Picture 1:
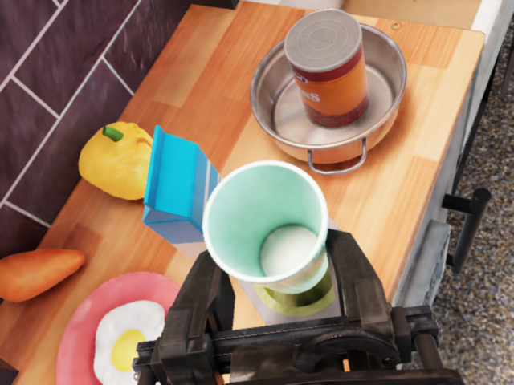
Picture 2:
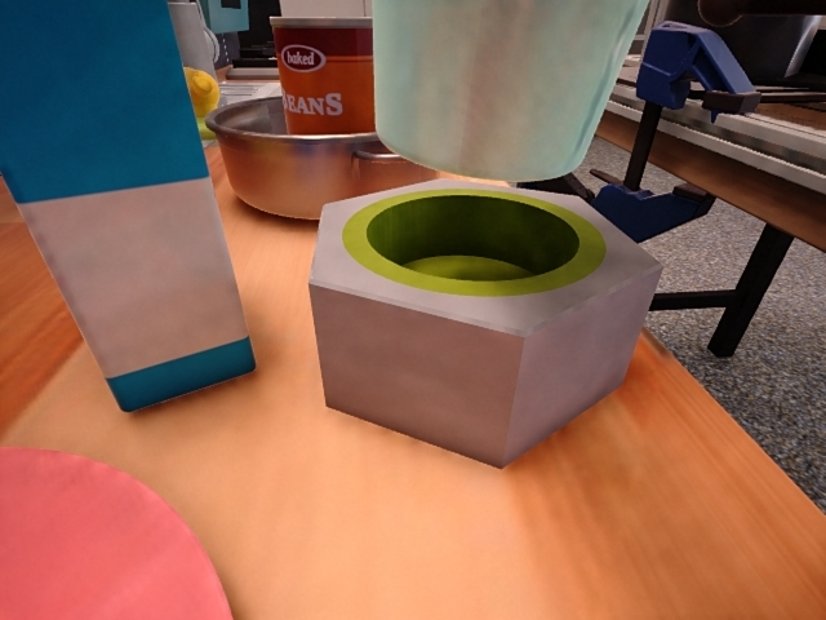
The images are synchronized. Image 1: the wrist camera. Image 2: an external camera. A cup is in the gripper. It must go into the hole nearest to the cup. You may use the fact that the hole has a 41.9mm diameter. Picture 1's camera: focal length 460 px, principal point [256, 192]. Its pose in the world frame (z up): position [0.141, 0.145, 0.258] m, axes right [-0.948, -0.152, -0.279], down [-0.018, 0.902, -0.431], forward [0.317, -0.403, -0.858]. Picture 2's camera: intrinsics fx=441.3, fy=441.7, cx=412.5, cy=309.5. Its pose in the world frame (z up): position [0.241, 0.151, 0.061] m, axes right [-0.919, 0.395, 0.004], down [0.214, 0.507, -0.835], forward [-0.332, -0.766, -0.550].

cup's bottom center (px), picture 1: [292, 256]
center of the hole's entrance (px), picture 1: [297, 267]
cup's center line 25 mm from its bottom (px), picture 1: [283, 244]
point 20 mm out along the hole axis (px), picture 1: [289, 255]
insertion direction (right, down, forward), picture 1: [0.28, 0.43, 0.86]
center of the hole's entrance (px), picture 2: [470, 229]
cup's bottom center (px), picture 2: [476, 147]
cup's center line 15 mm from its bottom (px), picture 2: [494, 53]
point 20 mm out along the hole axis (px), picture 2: [479, 123]
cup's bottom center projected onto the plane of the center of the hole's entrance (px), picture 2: [470, 228]
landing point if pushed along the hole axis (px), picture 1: [298, 266]
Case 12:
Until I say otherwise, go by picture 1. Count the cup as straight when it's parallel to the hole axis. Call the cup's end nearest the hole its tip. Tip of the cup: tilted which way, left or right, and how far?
3° to the left
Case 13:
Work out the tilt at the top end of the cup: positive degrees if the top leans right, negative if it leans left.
+3°
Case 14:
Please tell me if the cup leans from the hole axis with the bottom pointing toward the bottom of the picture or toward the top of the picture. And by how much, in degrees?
up, 6°
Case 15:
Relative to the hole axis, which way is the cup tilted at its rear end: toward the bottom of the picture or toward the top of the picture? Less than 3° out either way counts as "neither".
down
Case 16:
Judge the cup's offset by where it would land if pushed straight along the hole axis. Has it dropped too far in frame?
No
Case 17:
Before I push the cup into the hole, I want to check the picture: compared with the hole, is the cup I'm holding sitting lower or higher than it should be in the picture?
higher
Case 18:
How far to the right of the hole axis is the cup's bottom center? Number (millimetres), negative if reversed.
0.4
